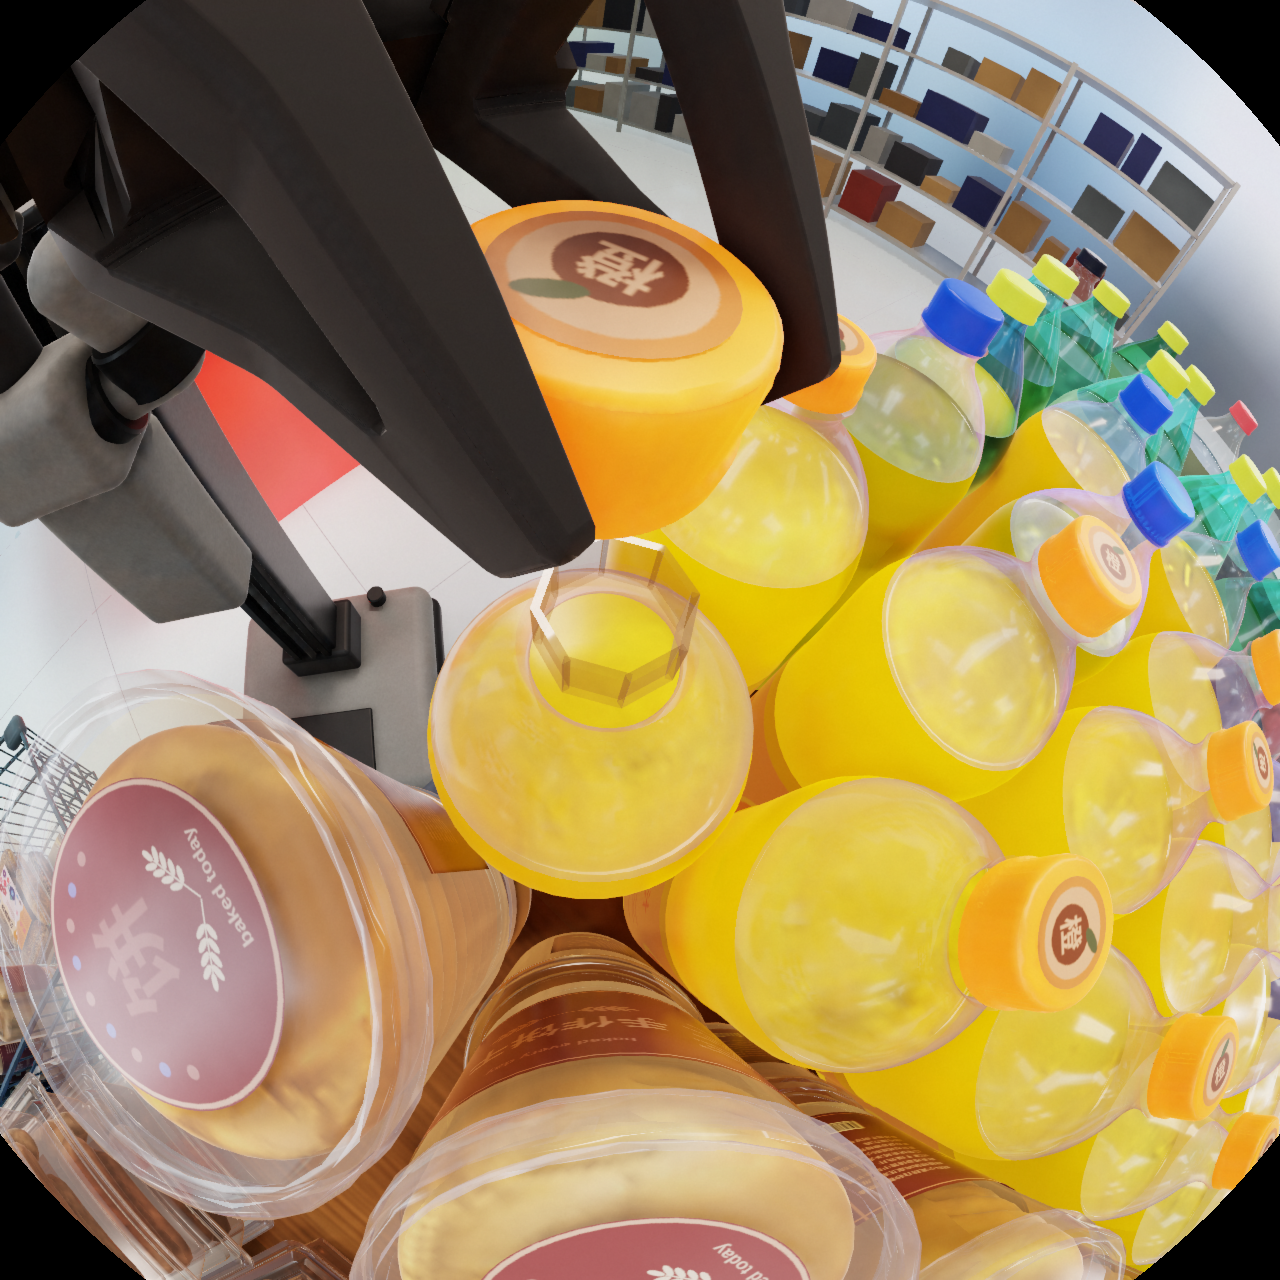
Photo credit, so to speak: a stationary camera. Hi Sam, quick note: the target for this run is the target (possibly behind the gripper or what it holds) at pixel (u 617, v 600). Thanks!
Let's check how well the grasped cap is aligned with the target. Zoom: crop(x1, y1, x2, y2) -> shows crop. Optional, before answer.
crop(200, 50, 940, 790)
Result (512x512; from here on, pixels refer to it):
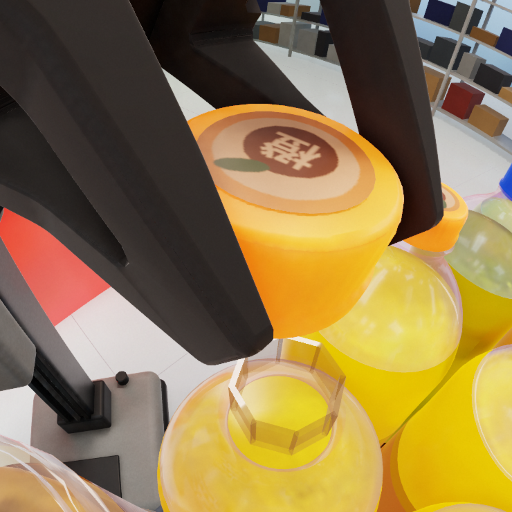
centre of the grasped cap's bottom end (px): (264, 244)
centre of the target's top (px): (288, 381)
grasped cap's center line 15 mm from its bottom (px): (285, 162)
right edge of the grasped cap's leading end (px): (367, 268)
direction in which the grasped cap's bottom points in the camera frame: [-0.24, 0.31, 0.92]
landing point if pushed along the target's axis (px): (257, 366)
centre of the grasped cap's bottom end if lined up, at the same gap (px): (313, 263)
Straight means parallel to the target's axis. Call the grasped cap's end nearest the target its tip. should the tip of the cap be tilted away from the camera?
no
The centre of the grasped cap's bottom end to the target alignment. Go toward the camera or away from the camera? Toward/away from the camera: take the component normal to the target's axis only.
toward
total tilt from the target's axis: 8 degrees
